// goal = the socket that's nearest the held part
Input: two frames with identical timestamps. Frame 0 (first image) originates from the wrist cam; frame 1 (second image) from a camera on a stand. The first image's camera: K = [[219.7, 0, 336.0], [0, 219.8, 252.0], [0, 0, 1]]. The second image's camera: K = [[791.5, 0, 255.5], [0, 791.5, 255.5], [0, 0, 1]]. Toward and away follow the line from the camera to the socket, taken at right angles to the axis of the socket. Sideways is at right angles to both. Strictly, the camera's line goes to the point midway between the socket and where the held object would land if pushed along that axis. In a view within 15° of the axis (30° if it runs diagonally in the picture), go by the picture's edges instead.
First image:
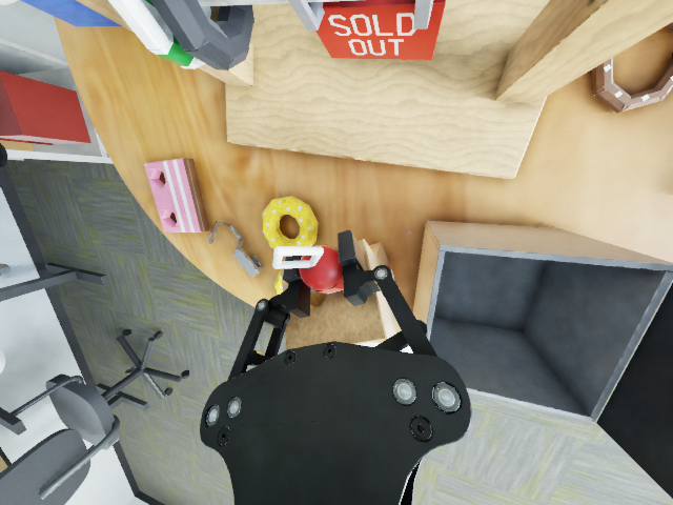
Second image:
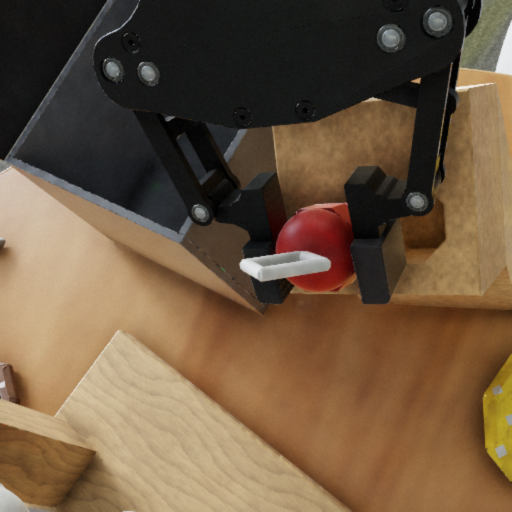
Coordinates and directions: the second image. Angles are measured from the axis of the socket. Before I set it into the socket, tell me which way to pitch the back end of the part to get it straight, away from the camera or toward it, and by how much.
Away from the camera by 4°
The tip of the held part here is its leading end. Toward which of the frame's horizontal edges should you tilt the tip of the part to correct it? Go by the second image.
Toward the top edge
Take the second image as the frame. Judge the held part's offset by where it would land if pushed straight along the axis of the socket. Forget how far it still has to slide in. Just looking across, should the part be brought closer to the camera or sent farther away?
closer
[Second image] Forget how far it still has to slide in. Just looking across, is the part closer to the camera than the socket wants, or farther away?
farther away
